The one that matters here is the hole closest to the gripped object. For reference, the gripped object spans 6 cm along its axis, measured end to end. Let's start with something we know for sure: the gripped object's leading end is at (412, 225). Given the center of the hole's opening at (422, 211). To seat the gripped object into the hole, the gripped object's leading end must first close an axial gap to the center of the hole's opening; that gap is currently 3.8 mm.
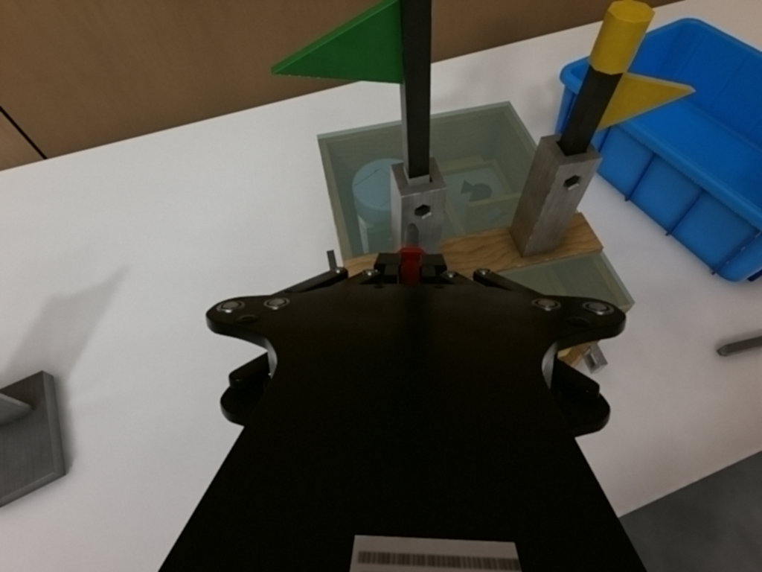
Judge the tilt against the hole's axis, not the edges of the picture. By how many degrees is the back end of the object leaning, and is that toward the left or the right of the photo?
10.5°, toward the left.
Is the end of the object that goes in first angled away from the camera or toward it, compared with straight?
away
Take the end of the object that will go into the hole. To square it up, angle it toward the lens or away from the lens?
Toward the lens
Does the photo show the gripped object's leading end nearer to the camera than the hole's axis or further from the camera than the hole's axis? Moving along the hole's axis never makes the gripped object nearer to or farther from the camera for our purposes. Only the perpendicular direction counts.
further
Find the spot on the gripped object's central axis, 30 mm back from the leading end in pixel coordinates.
(410, 268)
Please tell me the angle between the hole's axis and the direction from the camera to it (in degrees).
50.8°
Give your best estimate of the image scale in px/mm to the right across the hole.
2.3
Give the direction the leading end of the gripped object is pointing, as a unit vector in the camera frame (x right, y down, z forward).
[0.07, -0.65, 0.75]
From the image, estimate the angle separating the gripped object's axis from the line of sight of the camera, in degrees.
32.9°
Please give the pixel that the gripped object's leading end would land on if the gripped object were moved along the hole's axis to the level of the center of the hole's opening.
(410, 219)
